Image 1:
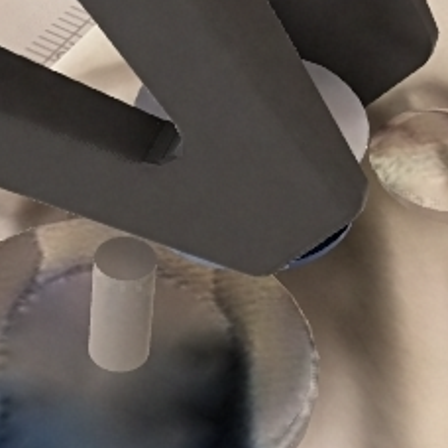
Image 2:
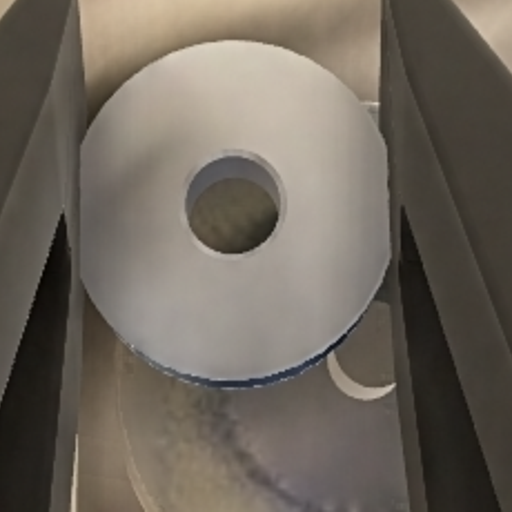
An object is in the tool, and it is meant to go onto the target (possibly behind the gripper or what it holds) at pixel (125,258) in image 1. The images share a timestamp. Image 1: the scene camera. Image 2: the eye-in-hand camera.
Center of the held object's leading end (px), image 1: [243, 190]
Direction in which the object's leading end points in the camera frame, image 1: [-0.16, 0.72, 0.67]
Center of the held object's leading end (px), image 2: [234, 223]
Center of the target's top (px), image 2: [374, 344]
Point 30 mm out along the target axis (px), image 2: [404, 293]
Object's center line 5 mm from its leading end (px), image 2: [233, 212]
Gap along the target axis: 3.4 mm
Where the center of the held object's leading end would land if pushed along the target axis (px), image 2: [235, 230]
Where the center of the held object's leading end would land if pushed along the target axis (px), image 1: [240, 217]
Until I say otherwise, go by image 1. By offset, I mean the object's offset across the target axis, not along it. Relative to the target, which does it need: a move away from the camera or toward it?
toward
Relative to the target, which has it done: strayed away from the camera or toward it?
away
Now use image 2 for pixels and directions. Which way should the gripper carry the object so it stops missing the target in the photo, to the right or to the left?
It should carry it to the right.
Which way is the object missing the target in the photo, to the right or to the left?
It's missing it to the left.
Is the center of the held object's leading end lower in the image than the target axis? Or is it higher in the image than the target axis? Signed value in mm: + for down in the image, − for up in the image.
-7.4
